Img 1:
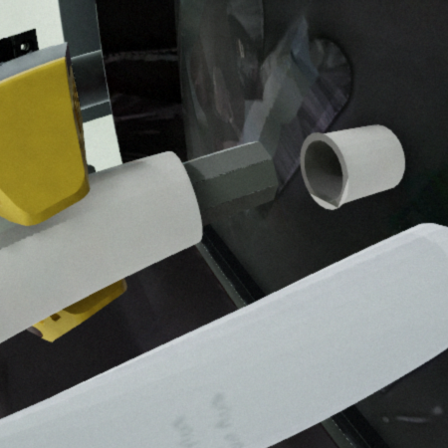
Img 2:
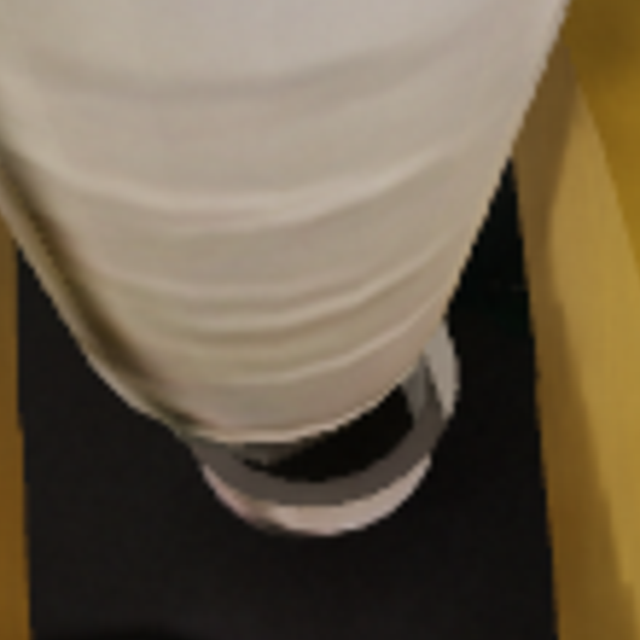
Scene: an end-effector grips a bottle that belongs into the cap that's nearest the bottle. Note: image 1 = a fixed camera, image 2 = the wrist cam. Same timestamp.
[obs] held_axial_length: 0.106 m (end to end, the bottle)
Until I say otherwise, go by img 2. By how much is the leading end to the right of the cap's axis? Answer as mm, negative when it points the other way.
-4
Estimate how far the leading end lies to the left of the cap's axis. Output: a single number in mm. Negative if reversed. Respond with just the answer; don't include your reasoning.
+4
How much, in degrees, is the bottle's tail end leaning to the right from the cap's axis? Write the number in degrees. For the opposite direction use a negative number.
+1
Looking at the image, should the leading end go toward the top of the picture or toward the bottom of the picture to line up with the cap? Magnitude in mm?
Up, 3 mm
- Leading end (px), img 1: (261, 170)
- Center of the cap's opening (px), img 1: (322, 171)
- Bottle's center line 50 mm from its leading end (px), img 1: (78, 237)
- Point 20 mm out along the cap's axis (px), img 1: (263, 188)
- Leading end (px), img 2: (257, 356)
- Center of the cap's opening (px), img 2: (312, 378)
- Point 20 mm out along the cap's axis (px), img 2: (312, 318)
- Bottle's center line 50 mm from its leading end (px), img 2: (247, 117)
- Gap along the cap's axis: 19 mm
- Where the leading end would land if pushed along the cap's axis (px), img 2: (264, 410)
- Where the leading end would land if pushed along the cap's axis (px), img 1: (318, 155)
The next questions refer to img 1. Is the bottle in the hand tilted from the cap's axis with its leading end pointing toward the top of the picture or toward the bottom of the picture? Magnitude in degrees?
Up, 1°
